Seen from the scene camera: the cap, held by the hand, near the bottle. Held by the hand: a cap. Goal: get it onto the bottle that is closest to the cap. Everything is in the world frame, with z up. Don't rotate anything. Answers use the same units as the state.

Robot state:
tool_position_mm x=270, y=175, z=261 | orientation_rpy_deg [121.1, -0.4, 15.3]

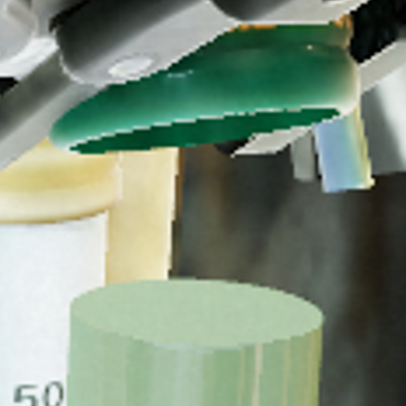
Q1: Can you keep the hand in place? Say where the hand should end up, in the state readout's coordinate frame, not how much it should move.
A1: x=270, y=175, z=261
